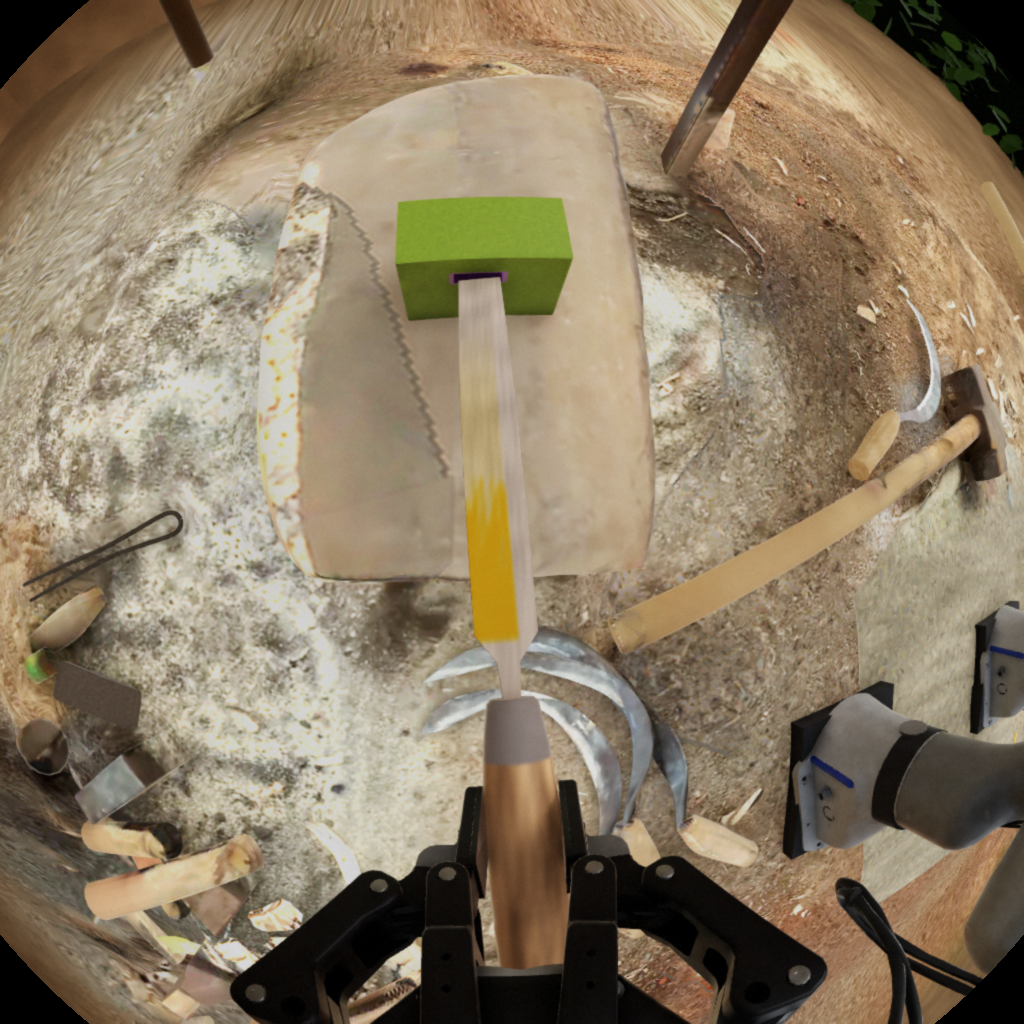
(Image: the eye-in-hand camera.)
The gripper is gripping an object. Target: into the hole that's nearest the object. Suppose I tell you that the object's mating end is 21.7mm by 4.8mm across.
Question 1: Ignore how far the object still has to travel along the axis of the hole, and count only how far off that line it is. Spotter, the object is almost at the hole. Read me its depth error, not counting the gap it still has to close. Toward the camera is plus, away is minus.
+4.0 mm
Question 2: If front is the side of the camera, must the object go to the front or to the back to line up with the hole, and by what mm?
To the back, 4.0 mm.
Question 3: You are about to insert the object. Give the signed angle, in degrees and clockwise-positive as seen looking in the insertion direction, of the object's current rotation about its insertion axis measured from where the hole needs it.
-5°
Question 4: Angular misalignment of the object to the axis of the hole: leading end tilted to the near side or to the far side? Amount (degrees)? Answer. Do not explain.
14° to the far side
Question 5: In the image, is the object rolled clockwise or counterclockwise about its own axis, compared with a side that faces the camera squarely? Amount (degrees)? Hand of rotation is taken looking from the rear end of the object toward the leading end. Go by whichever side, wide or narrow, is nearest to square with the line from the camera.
1° counterclockwise
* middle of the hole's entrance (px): [478, 277]
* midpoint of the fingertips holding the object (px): [522, 801]
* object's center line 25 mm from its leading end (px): [481, 316]
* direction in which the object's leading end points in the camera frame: [-0.08, -0.94, 0.33]
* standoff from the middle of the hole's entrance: 0.0055 m
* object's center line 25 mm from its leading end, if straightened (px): [482, 323]
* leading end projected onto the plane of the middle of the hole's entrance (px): [478, 273]
